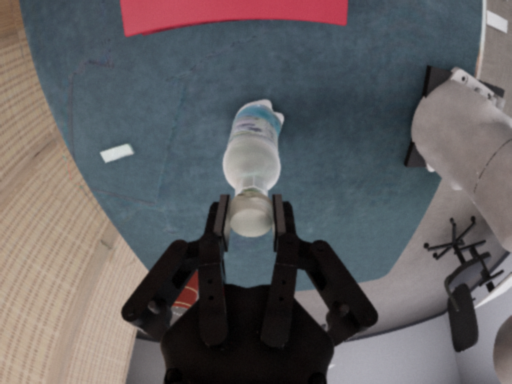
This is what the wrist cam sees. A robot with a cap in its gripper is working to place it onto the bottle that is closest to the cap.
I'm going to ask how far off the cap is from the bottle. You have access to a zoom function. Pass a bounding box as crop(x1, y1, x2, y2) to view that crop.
crop(190, 130, 290, 230)
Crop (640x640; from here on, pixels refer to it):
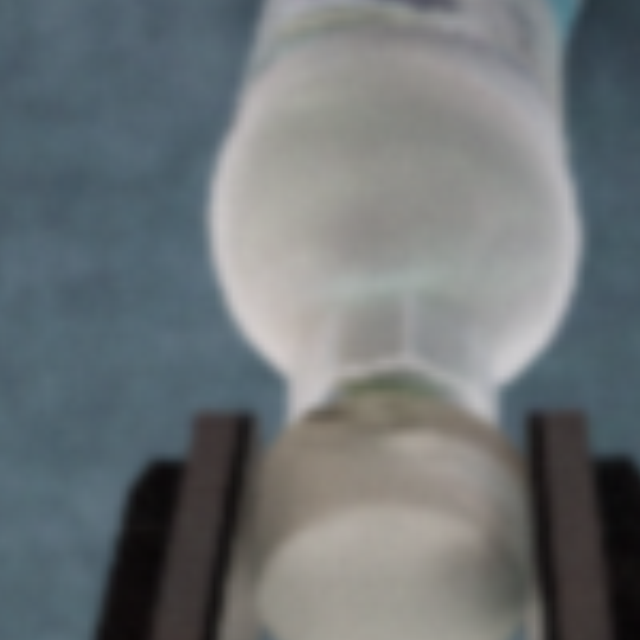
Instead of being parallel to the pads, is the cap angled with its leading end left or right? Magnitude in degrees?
0 degrees
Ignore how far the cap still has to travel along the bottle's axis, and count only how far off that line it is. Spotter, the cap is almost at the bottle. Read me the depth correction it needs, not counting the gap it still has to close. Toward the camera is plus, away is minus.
-1.9 mm
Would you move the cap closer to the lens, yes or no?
No
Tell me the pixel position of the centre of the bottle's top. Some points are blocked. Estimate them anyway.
[395, 437]
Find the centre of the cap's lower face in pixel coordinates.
[394, 493]
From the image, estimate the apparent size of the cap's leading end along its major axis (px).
271 px
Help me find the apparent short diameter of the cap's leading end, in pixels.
190 px
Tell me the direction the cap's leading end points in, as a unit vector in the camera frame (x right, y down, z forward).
[0.02, -0.66, 0.75]
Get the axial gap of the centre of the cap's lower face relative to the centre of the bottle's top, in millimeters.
11.8 mm
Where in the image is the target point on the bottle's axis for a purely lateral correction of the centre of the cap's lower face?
[392, 505]
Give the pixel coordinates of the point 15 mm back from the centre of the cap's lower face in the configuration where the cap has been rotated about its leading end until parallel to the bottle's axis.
[390, 590]
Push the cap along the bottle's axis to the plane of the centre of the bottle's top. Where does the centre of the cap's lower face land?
[396, 425]
